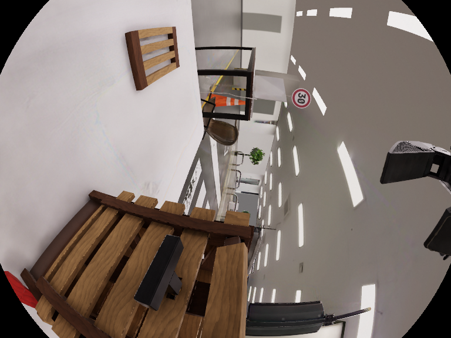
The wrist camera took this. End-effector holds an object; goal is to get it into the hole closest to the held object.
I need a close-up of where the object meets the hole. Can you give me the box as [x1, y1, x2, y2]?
[190, 190, 290, 290]
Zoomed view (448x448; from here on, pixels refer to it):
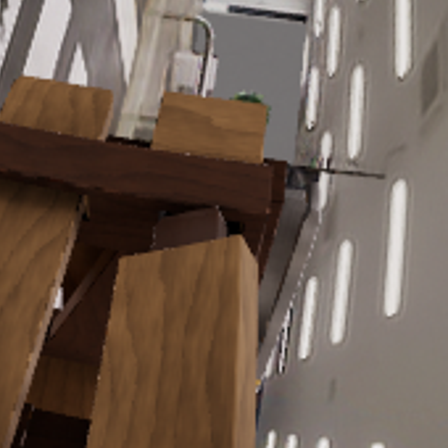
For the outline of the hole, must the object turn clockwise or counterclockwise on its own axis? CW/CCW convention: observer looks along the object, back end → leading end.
Clockwise
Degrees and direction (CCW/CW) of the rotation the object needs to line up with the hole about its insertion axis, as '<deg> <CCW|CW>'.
26 CW
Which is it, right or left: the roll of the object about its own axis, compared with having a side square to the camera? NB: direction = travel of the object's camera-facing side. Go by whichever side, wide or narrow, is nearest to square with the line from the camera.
Left
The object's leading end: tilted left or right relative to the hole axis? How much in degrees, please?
Left, 4 degrees
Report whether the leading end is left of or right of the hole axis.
Left
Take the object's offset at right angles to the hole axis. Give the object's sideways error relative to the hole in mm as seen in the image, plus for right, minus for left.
-1.9 mm
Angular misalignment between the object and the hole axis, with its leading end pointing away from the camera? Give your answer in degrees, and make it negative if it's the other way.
5
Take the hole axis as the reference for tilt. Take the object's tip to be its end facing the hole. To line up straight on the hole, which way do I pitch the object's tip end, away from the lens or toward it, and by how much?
Toward the lens, 5°
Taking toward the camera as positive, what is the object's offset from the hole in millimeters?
4.4 mm
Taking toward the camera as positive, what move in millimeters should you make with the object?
-4.4 mm
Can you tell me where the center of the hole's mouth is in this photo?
(200, 227)
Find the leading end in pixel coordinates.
(191, 217)
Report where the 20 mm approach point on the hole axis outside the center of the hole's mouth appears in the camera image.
(184, 319)
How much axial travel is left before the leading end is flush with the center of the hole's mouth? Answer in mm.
1.0 mm
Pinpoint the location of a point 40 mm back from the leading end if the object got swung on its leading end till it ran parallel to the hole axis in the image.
(152, 420)
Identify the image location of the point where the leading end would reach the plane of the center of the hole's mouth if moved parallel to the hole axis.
(192, 212)
